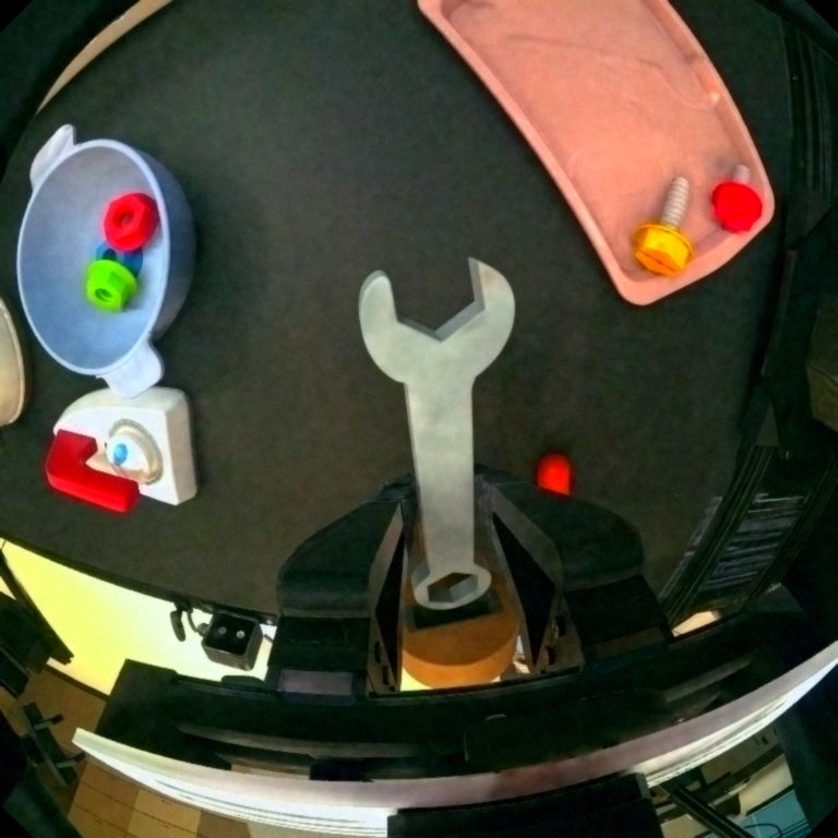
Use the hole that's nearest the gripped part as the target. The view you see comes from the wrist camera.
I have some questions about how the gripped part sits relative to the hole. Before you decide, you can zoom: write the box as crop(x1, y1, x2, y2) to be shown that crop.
crop(270, 350, 660, 740)
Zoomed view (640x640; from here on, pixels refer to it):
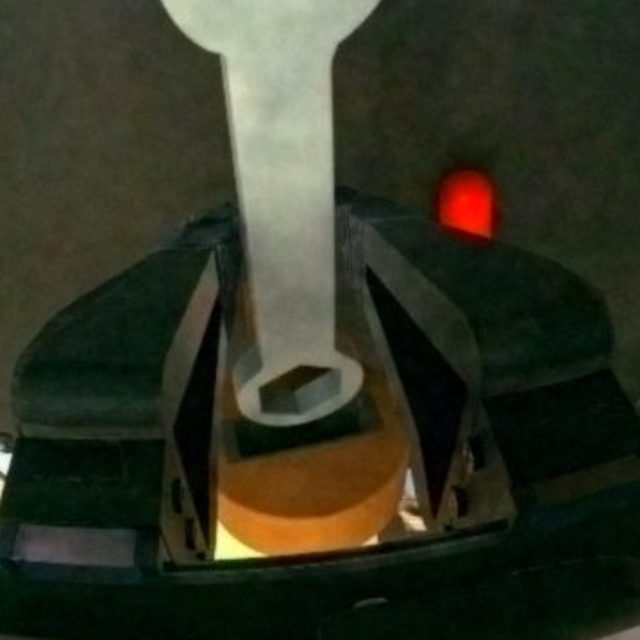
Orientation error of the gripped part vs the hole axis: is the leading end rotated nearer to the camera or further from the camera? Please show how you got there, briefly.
Leading end at (300, 410)
50 mm back along its center line: (293, 314)
If it were straight, that would be at (290, 295)
The difference has a component of 17.7 px nearer to the camera
At about 2.5 px/mm, that's 17.7 / 2.5 = 7.1 mm
Its back end leans asin(7.1 / 50) = 8° that way, so its leading end points further from the camera
Final answer: further
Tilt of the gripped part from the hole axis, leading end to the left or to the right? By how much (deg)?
0°
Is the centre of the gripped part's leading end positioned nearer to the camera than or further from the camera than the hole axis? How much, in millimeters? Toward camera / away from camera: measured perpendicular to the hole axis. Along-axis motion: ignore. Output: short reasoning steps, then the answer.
Leading end at (300, 410), hole at (302, 427)
Gap along the axis ≈ 3.2 mm
Pushed straight in, it lands at (301, 416)
Its miss has a component of 10.6 px further from the camera
Scale that way ≈ 2.4 px/mm
Offset = 10.6 / 2.4 = 4.4 mm
Final answer: 4.4 mm further
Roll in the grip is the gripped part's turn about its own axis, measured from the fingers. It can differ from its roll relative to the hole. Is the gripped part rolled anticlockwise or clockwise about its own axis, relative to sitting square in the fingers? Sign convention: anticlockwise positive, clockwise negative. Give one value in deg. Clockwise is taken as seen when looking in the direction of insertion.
8
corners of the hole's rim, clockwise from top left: (233, 422), (359, 395), (372, 429), (240, 458)
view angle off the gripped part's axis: 30°
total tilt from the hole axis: 8°
